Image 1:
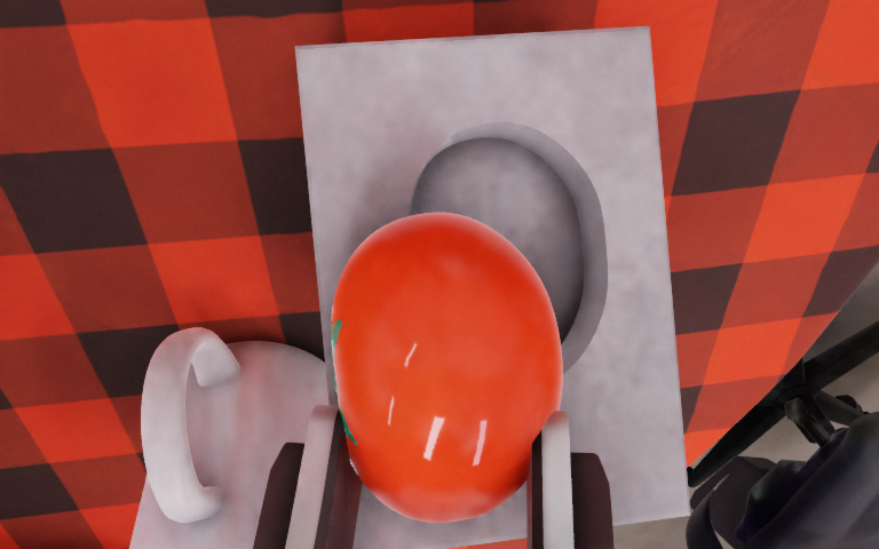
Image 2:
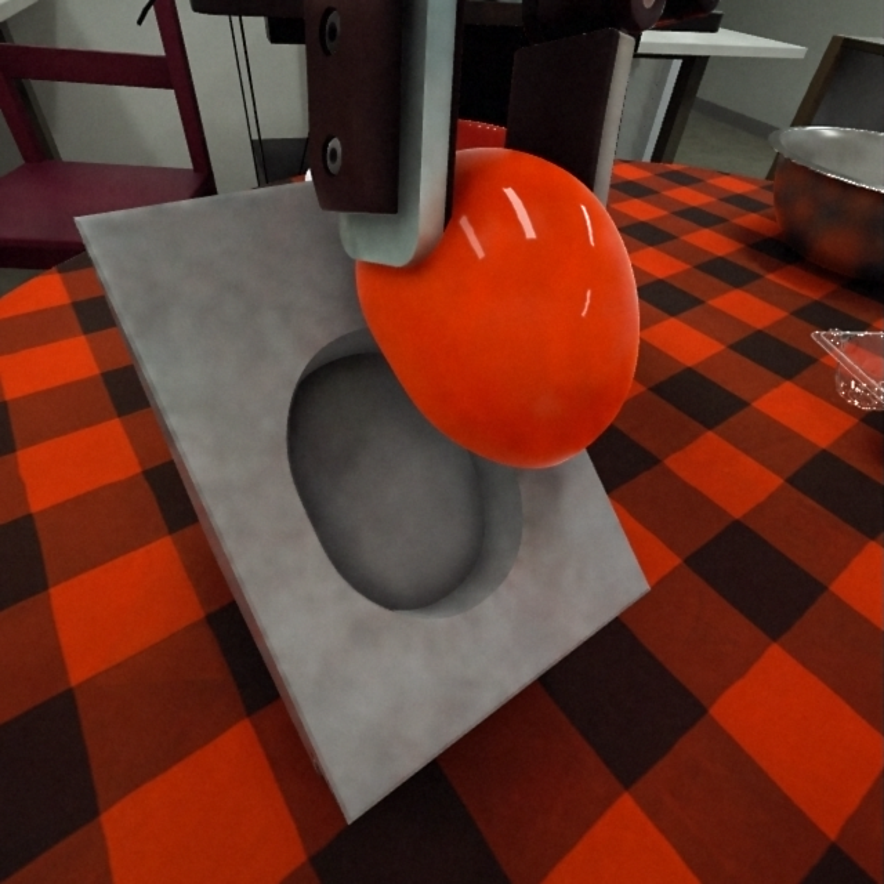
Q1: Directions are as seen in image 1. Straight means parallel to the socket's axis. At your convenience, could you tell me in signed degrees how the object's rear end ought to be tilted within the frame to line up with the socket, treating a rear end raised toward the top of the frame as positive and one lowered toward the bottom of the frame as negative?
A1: +9°
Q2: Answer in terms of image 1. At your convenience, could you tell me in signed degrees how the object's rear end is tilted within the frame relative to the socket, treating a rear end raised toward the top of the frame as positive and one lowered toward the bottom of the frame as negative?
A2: -9°
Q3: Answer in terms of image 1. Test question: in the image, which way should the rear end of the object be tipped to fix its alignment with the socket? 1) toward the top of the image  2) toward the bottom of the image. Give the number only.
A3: 1
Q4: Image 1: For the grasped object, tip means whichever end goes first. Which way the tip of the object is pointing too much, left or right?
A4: It points too much to the right.
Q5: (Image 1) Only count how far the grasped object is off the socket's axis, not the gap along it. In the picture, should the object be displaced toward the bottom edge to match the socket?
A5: No
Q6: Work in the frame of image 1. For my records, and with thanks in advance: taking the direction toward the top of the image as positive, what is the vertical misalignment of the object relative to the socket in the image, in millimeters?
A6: -21.1 mm
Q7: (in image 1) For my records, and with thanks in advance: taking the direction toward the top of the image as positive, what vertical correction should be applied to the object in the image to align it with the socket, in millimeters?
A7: +21.1 mm
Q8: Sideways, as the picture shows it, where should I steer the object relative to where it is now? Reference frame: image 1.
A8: Further right
